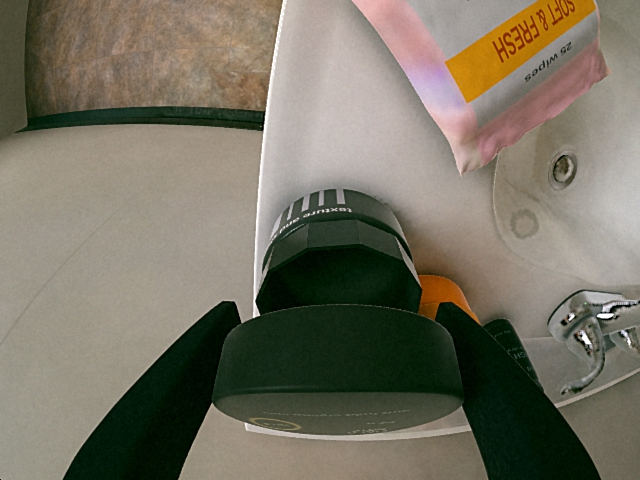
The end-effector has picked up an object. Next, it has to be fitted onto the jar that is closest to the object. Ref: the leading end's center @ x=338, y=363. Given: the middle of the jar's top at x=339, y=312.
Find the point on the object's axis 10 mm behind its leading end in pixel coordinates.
x=338, y=393

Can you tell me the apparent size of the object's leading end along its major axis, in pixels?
228

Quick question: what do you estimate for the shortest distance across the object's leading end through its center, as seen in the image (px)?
91

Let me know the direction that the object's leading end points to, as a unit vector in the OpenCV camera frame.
[0.03, -0.68, 0.73]

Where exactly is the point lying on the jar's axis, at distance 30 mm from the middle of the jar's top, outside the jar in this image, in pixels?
x=341, y=380

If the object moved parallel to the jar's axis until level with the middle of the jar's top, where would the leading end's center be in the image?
x=336, y=307

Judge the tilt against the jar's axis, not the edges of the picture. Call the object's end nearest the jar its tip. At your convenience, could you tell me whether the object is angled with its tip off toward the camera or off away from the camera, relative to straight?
Toward

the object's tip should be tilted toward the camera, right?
no

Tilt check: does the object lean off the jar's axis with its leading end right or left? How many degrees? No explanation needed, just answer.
1 degree right

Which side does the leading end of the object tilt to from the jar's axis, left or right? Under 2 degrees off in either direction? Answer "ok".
ok

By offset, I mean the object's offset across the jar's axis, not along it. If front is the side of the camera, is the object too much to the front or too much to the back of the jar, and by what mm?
Too much to the front, 3.2 mm.

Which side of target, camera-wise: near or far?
Near.
